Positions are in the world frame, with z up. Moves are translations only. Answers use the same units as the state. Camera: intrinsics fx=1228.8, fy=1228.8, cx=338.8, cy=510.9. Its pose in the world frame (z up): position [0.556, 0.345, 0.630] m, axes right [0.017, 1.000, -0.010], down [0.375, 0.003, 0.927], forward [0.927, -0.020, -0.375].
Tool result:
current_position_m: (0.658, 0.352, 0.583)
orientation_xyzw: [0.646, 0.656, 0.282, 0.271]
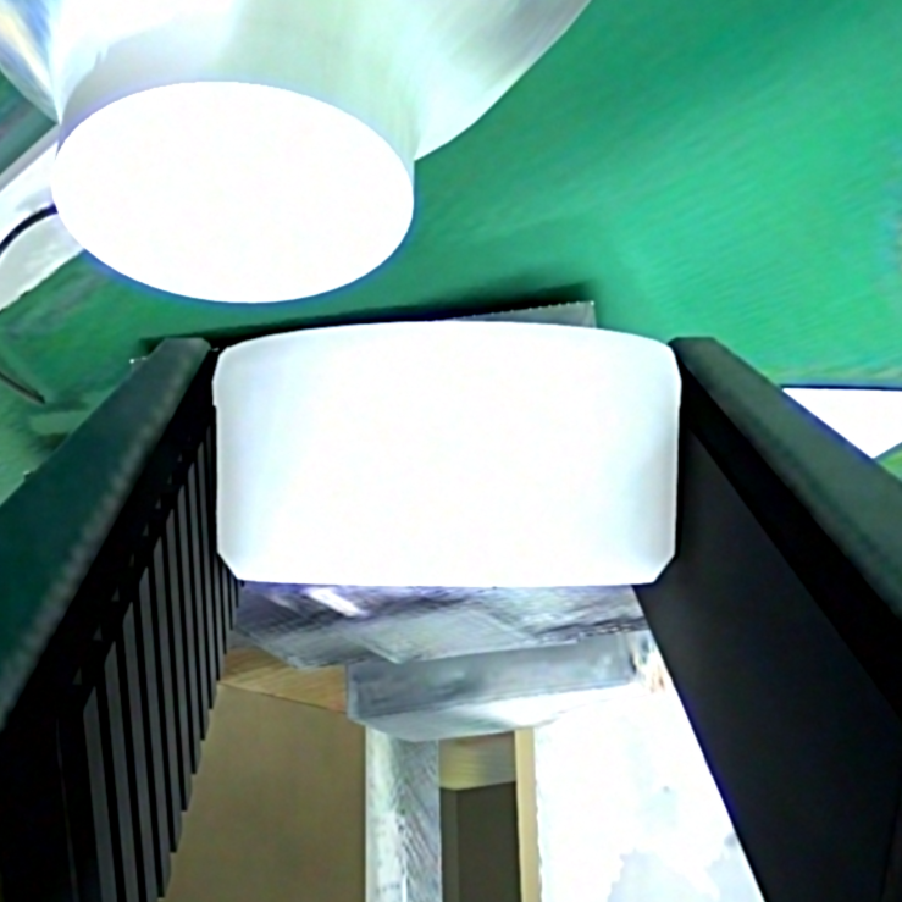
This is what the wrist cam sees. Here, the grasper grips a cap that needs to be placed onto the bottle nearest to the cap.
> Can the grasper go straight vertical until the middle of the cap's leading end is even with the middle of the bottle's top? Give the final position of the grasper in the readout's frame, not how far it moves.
(0.658, 0.352, 0.568)
